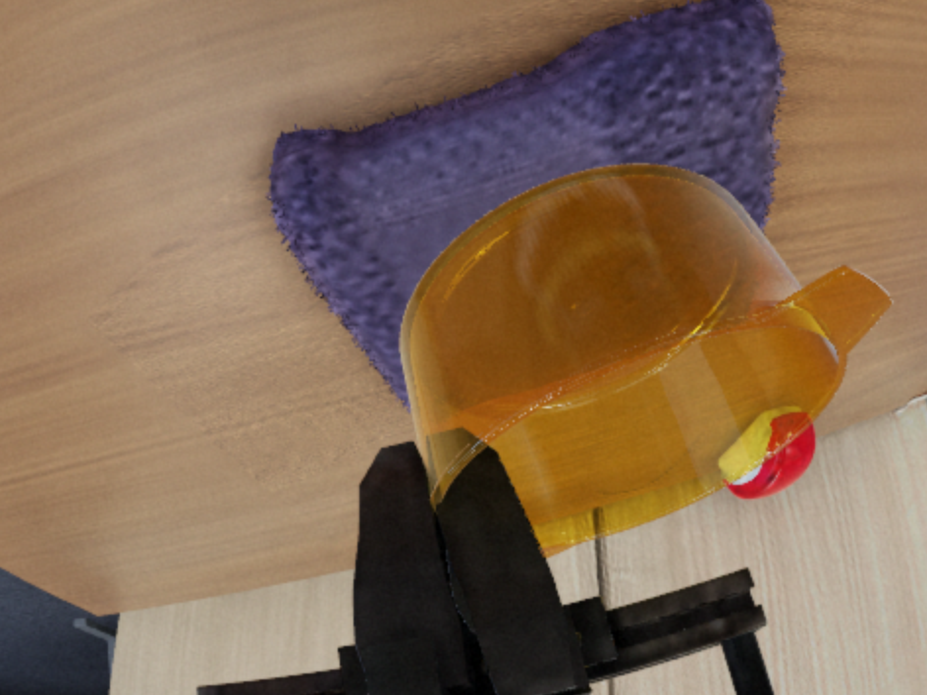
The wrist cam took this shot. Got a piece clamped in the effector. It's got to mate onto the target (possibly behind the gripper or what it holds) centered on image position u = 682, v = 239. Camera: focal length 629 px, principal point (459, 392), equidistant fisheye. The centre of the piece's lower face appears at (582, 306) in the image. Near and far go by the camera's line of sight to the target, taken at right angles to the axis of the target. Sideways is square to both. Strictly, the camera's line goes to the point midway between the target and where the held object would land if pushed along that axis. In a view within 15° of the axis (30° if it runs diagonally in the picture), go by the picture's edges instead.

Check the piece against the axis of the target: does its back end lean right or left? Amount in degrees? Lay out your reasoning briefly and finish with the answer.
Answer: Leading end at (582, 306)
30 mm back along its center line: (634, 424)
If it were straight, that would be at (635, 423)
The difference has a component of 1.6 px left
At about 5.13 px/mm, that's 1.6 / 5.13 = 0.3 mm
Its back end leans asin(0.3 / 30) = 1° that way, so its leading end points right
Answer: Left, 1°
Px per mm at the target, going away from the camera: 2.6
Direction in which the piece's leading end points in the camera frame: [-0.24, -0.83, 0.51]
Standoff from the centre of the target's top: 7.3 mm
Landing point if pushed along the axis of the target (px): (570, 282)
